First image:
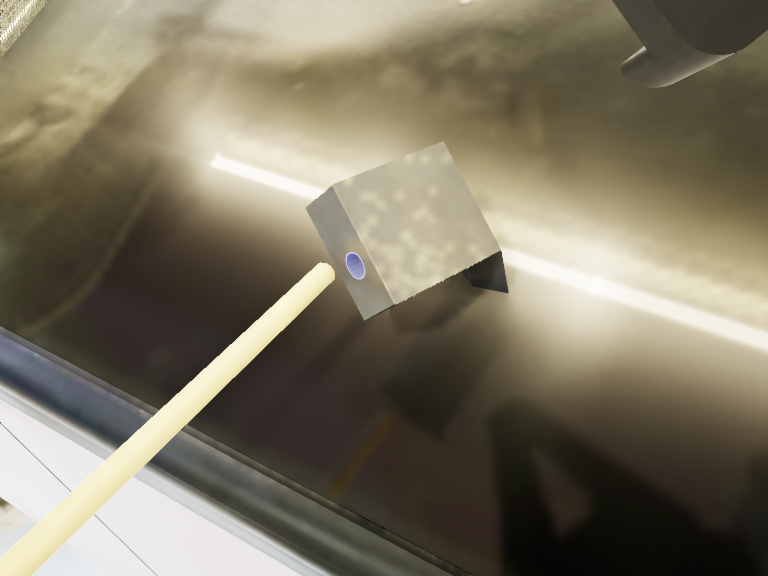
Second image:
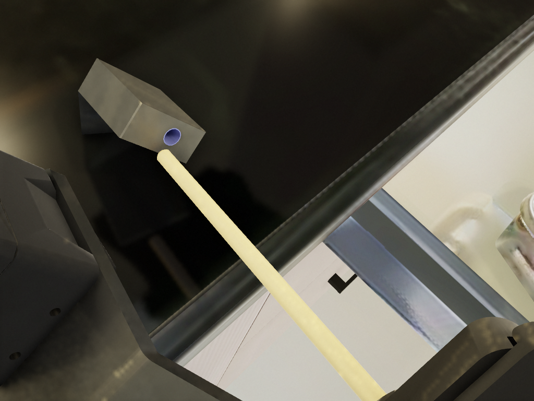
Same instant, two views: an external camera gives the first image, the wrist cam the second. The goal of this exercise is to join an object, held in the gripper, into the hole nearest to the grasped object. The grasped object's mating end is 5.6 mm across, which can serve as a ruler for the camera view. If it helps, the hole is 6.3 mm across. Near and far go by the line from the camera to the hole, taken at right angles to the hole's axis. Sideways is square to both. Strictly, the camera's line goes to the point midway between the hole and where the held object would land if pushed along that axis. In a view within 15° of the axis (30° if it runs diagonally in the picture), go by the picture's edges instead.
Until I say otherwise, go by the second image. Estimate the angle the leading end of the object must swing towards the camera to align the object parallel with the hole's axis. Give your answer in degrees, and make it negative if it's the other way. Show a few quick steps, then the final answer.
If it were straight, the object would be seen about 42° from end-on
It's seen about 60° from end-on
Its rear end leans 60 - 42 = 18° farther from the camera, so its leading end points closer to the camera
Answer: -18
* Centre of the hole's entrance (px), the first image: (355, 265)
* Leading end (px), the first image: (329, 268)
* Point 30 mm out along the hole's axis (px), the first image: (252, 313)
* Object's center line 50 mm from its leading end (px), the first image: (177, 412)
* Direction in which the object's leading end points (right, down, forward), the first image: [0.63, -0.63, 0.45]
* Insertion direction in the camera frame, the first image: [0.73, -0.36, 0.59]
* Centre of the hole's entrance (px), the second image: (172, 136)
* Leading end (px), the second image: (161, 153)
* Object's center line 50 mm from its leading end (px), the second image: (249, 254)
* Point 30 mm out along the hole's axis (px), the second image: (215, 180)
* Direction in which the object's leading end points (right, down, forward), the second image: [-0.64, -0.69, 0.34]
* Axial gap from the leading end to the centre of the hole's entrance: 2.8 mm
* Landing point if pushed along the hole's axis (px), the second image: (157, 149)
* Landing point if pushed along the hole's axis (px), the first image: (337, 264)
